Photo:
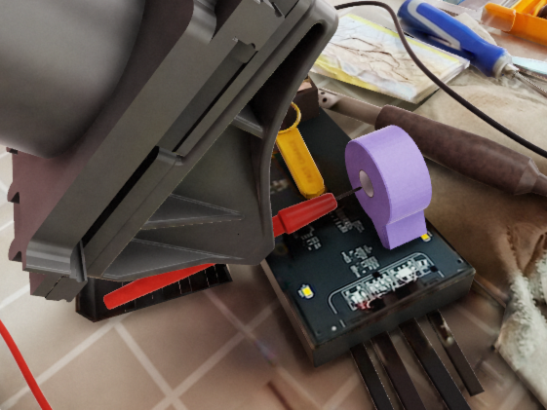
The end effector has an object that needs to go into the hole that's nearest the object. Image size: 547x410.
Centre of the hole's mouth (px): (366, 183)
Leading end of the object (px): (363, 186)
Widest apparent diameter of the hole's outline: 28 px
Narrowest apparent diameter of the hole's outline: 10 px
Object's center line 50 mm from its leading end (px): (251, 236)
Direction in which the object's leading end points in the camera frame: [0.91, -0.41, 0.08]
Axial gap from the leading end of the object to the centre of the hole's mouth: 1.0 mm
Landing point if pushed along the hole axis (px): (365, 185)
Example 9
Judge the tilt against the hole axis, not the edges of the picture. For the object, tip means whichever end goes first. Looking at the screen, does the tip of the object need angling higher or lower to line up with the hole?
Lower
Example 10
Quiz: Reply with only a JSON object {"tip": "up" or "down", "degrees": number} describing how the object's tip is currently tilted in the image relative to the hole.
{"tip": "up", "degrees": 2}
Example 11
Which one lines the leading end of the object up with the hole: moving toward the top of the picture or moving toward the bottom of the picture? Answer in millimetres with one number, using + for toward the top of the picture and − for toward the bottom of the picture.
+0.6
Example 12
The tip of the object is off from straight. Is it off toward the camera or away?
toward
